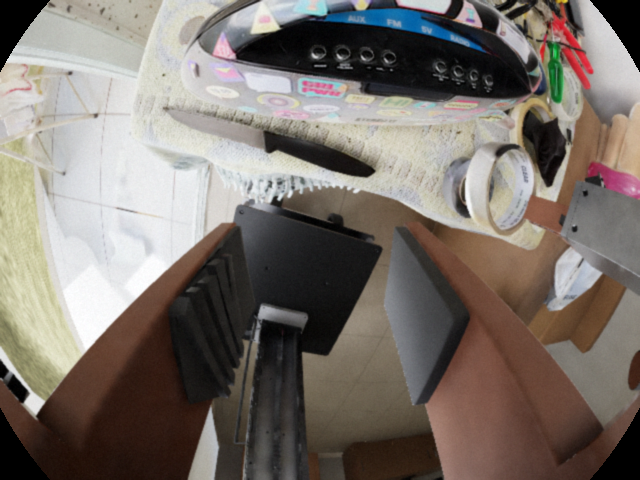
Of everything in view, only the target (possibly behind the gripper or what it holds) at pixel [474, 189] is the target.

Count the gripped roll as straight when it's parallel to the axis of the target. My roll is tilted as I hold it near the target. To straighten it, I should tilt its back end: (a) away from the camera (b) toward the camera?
b

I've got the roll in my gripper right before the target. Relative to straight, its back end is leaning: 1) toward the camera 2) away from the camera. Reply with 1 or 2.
2

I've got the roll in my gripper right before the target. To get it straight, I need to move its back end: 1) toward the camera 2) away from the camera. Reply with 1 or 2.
1

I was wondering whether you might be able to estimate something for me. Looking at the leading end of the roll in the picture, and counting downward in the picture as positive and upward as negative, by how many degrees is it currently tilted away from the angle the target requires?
+4°

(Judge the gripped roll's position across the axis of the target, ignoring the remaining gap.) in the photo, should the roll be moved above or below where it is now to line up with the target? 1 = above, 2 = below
2

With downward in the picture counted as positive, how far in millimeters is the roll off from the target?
-12.8 mm

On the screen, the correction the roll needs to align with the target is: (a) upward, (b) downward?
(b) downward
